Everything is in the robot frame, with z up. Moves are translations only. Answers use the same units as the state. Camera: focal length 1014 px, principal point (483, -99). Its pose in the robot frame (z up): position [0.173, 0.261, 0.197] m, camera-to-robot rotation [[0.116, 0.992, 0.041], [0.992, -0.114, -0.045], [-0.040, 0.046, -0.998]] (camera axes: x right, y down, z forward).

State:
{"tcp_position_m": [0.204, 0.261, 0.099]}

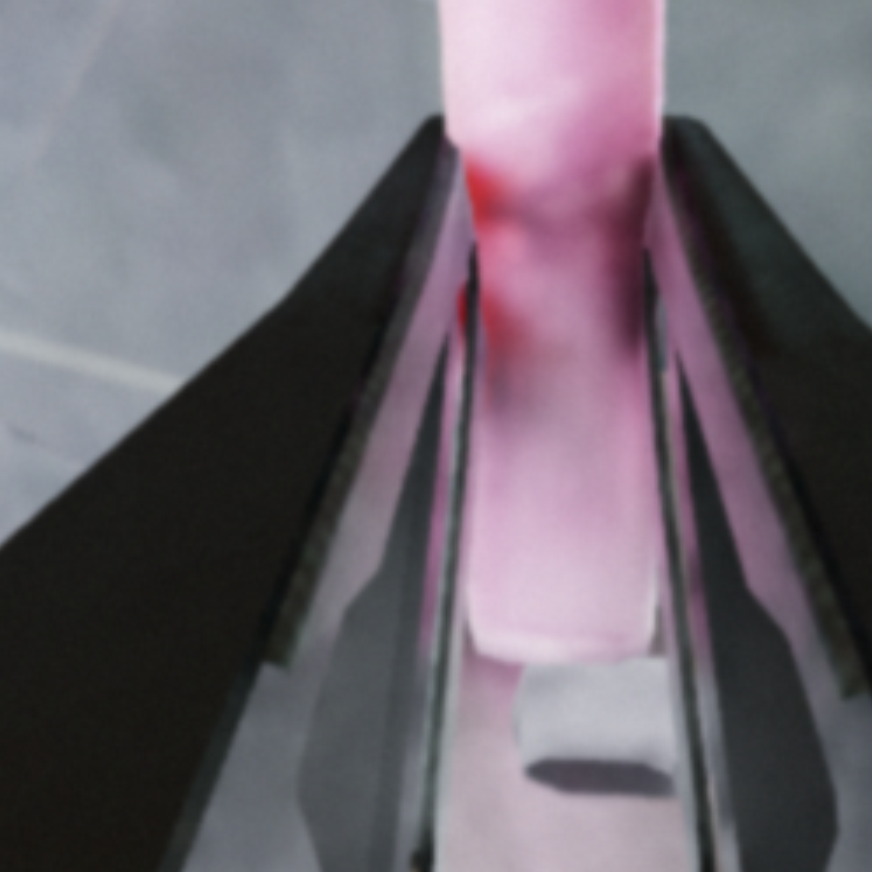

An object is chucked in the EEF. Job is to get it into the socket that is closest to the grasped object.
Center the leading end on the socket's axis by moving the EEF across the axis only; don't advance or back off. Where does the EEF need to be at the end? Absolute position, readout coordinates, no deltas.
[0.208, 0.266, 0.105]

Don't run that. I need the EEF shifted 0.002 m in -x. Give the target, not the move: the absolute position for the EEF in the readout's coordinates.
[0.202, 0.261, 0.099]
